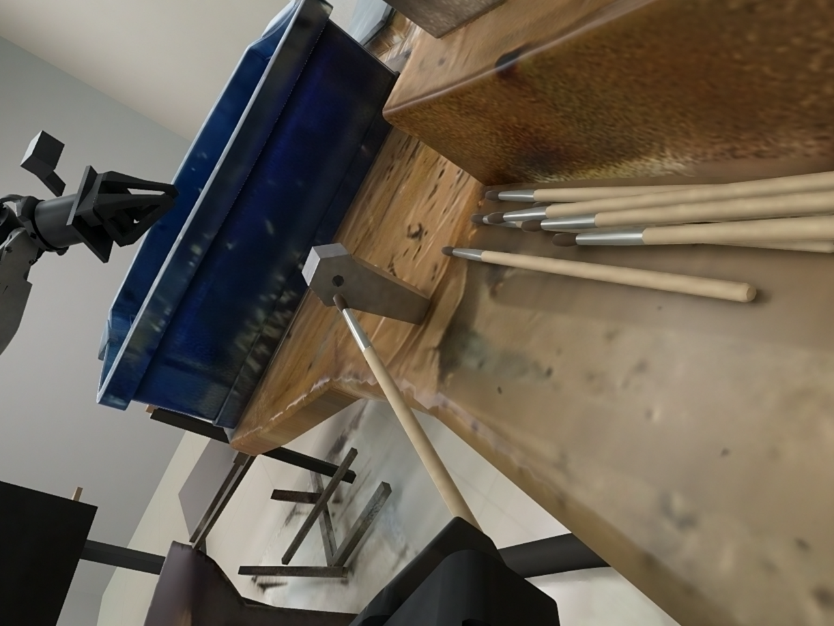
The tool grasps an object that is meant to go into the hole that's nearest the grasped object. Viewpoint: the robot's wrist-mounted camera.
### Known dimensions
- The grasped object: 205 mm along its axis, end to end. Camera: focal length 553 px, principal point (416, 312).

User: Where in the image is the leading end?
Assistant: (336, 294)

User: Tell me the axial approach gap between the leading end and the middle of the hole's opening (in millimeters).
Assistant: 15.8 mm

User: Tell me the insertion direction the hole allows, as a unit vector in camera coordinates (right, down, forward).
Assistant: [-0.31, -0.33, 0.89]

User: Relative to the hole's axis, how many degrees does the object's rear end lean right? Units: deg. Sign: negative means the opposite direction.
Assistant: 6

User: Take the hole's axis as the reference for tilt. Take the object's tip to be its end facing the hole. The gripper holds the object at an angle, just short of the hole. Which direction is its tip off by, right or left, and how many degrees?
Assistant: Left, 6 degrees

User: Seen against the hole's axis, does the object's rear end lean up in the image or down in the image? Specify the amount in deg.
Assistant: Down, 14 degrees

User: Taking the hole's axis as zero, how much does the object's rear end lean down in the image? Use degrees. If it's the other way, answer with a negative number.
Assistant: 14

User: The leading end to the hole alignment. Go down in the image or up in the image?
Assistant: Up

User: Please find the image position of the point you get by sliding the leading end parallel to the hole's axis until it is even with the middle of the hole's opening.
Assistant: (331, 285)

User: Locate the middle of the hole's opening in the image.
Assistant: (338, 280)

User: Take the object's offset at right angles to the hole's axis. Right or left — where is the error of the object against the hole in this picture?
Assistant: Left

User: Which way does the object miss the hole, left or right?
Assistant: left

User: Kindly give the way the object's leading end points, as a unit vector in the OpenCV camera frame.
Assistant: [-0.40, -0.53, 0.75]

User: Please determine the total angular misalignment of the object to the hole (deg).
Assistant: 15 degrees
